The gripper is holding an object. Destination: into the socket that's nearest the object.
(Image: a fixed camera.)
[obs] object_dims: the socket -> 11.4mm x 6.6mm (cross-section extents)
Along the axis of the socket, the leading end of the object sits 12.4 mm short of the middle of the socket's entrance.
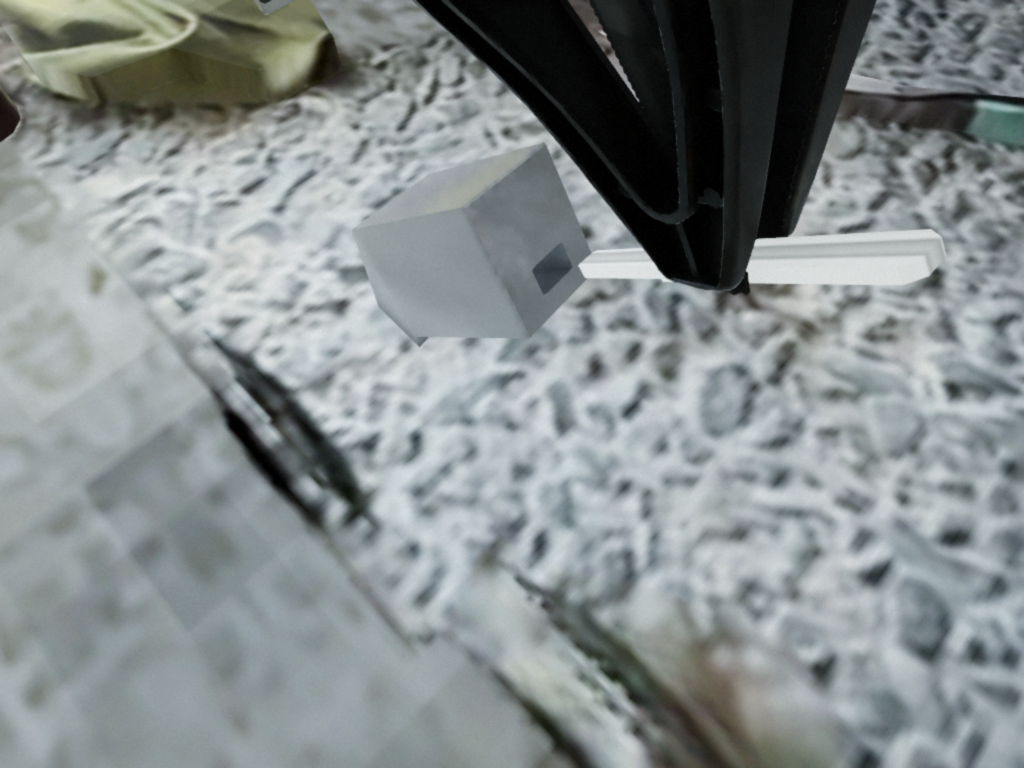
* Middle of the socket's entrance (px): (552, 268)
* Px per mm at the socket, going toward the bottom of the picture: 4.7
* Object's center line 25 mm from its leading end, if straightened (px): (701, 254)
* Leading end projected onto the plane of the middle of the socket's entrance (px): (543, 268)
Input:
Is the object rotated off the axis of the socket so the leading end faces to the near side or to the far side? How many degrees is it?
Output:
Far side, 14.0°
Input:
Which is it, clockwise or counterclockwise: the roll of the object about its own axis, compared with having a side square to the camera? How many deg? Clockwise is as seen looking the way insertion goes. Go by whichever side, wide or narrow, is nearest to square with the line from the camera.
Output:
Counterclockwise, 33.7°
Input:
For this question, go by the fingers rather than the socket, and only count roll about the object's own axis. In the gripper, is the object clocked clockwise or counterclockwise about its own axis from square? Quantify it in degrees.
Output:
Counterclockwise, 0.7°
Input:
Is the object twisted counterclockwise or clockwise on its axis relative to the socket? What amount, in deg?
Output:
Counterclockwise, 2.1°
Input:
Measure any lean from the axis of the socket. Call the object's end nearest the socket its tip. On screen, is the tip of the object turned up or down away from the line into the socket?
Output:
up
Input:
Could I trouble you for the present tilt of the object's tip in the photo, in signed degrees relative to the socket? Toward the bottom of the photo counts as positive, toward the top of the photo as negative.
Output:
-2.2°
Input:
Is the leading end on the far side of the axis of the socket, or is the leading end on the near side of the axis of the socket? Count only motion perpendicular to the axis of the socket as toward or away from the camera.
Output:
Near side
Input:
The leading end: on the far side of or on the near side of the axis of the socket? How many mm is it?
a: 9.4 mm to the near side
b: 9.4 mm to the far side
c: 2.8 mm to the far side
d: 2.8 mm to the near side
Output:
d
